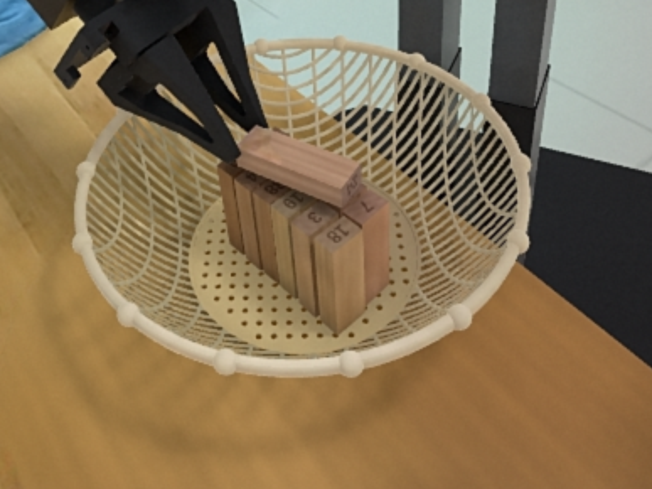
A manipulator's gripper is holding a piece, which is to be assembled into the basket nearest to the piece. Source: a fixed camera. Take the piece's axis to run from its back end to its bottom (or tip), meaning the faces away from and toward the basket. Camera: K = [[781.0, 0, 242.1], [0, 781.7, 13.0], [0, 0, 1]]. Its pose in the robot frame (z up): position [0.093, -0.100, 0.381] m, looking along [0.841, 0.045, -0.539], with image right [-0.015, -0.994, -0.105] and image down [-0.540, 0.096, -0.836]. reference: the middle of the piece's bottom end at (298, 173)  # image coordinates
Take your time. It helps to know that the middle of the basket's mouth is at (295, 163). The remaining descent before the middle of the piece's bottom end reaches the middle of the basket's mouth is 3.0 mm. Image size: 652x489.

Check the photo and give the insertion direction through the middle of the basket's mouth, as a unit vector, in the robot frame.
[0.00, 0.00, -1.00]
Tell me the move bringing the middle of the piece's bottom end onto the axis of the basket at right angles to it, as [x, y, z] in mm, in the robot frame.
[10.8, 1.2, 0.0]
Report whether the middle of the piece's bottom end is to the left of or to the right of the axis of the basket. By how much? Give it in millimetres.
1.3 mm right
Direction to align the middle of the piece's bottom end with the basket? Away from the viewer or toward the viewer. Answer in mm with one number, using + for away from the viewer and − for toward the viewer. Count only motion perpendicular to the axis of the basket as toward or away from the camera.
10.8
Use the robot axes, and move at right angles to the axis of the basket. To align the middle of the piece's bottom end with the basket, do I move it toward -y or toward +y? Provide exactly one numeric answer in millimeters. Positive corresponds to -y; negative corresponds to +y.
-1.2
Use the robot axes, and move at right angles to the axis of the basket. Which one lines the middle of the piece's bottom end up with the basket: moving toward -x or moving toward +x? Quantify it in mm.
10.8 mm +x
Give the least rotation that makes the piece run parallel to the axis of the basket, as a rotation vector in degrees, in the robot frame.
[1, -1, 0]
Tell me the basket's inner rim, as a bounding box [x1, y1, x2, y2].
[82, 40, 519, 359]
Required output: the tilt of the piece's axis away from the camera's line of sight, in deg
46.2
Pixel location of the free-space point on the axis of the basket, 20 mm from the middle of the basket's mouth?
(292, 136)
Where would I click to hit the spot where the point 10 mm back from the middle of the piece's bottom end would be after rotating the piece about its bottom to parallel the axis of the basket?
(297, 160)
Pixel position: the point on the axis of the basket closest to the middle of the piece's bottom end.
(294, 160)
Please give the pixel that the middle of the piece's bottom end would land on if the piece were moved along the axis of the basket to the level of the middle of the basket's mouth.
(298, 177)
